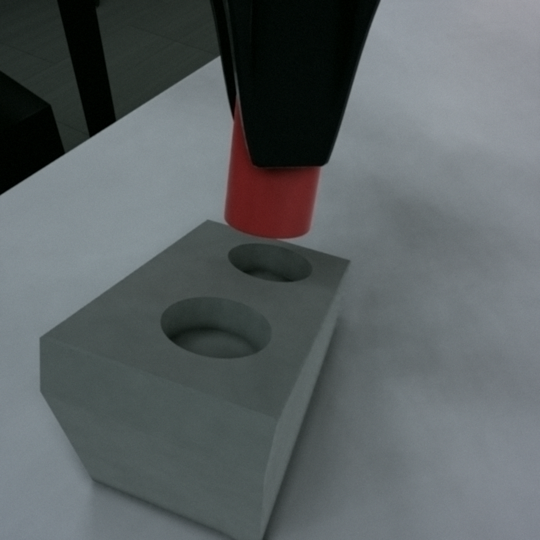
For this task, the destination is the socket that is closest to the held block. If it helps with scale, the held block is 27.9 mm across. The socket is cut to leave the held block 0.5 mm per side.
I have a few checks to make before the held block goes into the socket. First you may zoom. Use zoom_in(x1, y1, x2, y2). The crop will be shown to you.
zoom_in(140, 120, 360, 340)
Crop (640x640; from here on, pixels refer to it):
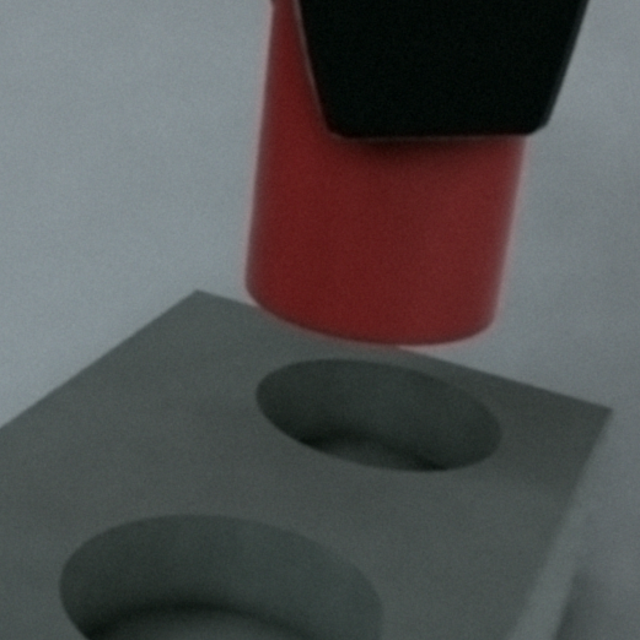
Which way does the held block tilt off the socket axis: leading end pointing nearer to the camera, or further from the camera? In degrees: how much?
Nearer, 1°
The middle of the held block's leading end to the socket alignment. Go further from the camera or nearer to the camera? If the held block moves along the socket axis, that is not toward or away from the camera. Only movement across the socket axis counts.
Further
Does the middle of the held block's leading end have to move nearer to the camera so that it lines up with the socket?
No
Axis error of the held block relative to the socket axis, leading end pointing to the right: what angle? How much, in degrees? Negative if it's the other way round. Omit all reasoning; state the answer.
3
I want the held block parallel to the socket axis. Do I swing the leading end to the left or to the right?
Left
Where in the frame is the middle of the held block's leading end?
(370, 299)
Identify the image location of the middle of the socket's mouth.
(379, 411)
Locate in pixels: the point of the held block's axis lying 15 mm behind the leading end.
(389, 167)
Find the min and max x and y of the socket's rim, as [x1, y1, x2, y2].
[255, 359, 502, 471]
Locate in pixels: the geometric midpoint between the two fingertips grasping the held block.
(411, 78)
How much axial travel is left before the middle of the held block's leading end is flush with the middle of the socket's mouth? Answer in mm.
14.7 mm
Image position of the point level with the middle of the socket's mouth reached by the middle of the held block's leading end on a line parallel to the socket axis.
(347, 419)
